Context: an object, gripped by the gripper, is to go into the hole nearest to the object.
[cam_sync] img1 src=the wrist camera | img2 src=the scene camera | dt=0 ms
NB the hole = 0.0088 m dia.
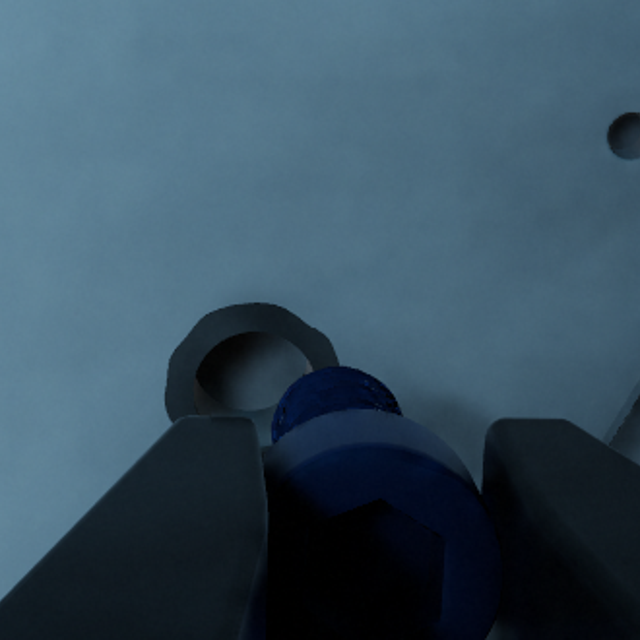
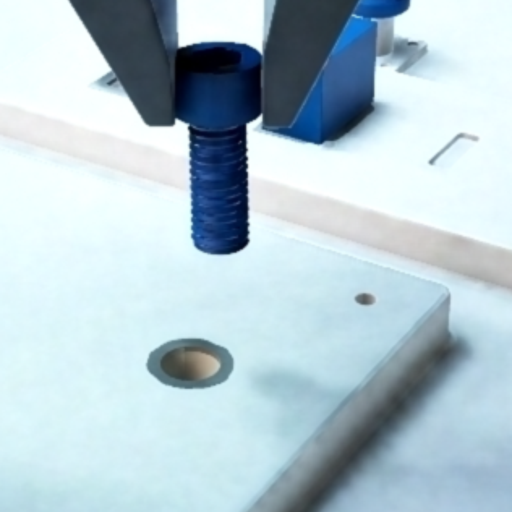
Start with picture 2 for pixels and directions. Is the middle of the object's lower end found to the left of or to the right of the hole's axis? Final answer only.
Right
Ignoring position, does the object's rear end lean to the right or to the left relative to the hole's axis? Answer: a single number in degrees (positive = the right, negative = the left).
-1
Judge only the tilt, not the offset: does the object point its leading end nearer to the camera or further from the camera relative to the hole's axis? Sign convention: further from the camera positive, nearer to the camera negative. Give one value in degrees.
-5
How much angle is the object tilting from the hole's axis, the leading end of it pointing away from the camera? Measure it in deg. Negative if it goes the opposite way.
-5
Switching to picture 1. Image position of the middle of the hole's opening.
(254, 391)
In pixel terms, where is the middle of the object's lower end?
(337, 429)
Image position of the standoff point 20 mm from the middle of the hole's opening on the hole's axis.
(269, 485)
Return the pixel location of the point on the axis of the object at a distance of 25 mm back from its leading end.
(370, 544)
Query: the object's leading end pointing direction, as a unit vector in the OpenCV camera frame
[0.03, -0.07, 1.00]
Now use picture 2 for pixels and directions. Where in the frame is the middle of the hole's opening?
(190, 363)
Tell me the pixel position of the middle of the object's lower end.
(220, 242)
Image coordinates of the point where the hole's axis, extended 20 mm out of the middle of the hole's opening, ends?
(189, 245)
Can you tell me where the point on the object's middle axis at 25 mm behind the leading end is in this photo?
(217, 77)
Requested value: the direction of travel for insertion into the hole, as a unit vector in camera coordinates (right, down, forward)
[0.00, 0.87, 0.50]
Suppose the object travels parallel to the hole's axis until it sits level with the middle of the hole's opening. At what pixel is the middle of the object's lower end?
(220, 351)
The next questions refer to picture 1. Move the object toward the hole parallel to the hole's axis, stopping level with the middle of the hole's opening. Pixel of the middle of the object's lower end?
(315, 348)
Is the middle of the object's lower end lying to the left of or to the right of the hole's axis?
Right
